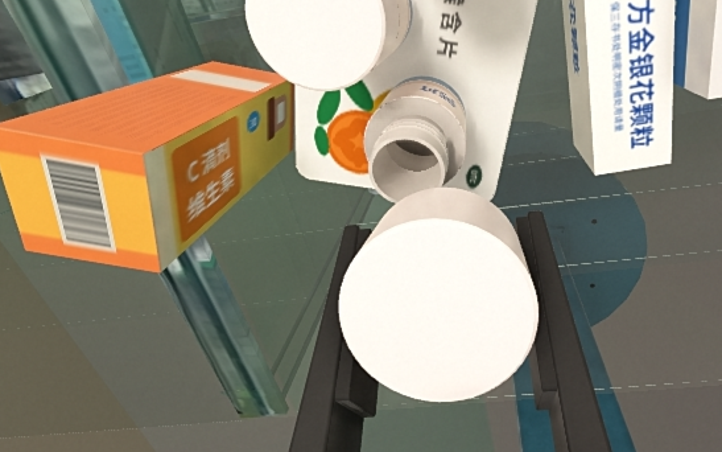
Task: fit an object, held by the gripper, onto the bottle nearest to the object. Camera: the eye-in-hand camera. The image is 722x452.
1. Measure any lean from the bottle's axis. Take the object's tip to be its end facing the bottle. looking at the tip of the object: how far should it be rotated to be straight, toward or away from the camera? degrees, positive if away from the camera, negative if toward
-13°
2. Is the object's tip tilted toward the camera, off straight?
No.
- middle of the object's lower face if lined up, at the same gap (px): (387, 230)
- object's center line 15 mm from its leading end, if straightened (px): (442, 301)
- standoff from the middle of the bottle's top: 35.6 mm
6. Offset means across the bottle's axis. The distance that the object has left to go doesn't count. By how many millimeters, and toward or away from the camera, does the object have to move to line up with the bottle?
6.3 mm toward the camera.
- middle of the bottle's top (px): (406, 172)
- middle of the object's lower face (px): (445, 261)
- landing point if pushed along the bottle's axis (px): (450, 196)
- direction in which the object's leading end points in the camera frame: [0.05, -0.19, 0.98]
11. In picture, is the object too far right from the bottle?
Yes
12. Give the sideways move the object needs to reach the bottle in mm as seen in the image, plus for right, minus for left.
-16.2 mm
